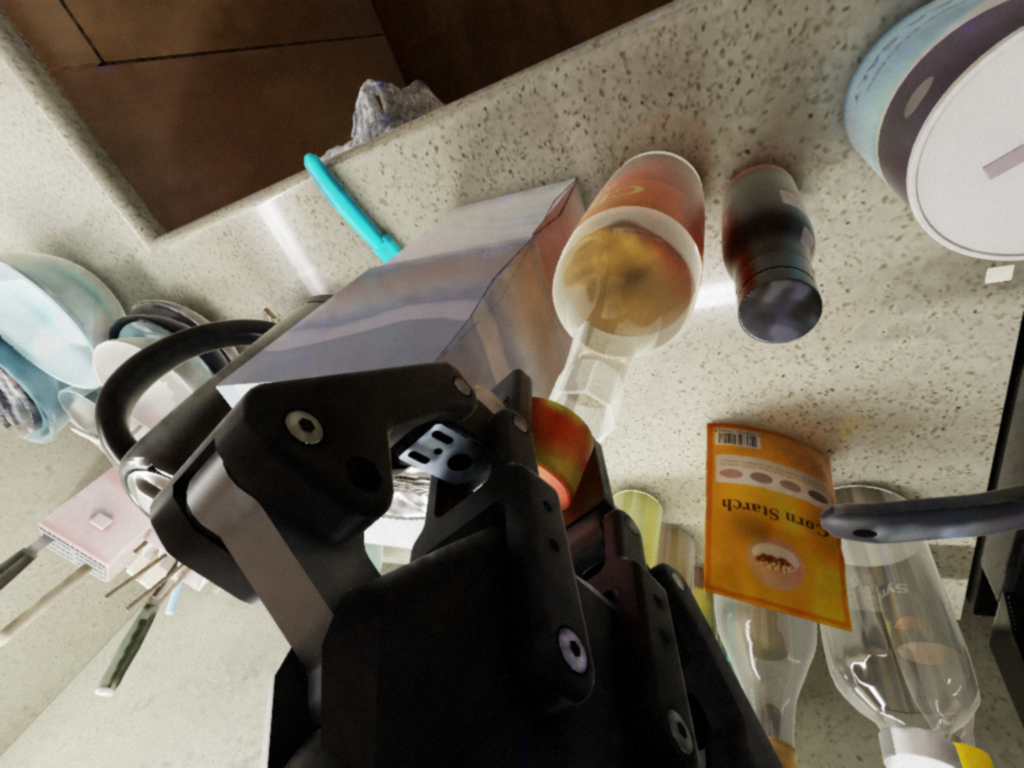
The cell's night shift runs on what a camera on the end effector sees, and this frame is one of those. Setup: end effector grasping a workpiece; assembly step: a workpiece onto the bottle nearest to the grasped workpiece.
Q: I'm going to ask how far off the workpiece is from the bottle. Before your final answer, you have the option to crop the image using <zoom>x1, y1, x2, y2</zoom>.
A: <zoom>450, 330, 620, 500</zoom>
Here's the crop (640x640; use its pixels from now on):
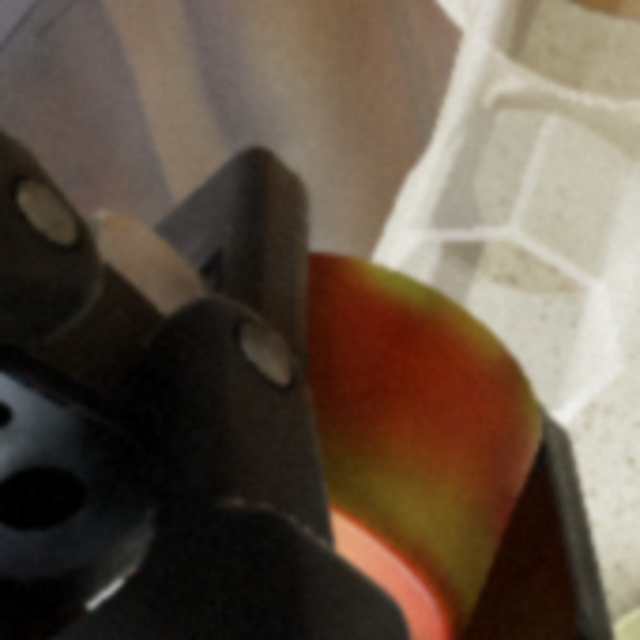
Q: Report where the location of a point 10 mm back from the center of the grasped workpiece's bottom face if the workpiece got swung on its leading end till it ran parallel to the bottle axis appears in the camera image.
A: (346, 448)
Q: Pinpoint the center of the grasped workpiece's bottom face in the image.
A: (378, 369)
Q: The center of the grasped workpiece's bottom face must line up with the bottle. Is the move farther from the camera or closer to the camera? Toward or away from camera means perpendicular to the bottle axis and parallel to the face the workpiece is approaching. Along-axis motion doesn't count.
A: Farther
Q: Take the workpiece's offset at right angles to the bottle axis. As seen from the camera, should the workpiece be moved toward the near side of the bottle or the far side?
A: far
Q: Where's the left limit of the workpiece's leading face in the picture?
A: (222, 297)
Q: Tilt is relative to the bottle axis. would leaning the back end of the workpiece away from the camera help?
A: no
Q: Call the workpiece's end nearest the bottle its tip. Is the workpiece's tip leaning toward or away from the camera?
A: It's leaning toward the camera.
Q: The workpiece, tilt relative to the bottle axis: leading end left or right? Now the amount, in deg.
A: 5° right
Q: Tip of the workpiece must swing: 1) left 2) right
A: 1
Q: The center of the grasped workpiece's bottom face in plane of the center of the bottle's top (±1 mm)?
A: No
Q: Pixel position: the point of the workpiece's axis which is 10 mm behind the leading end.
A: (332, 457)
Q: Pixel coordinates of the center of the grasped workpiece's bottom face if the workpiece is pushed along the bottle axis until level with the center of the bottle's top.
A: (415, 275)
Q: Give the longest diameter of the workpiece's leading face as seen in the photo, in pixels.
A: 350
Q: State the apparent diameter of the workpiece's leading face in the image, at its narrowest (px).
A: 192
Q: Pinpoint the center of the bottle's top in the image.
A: (489, 329)
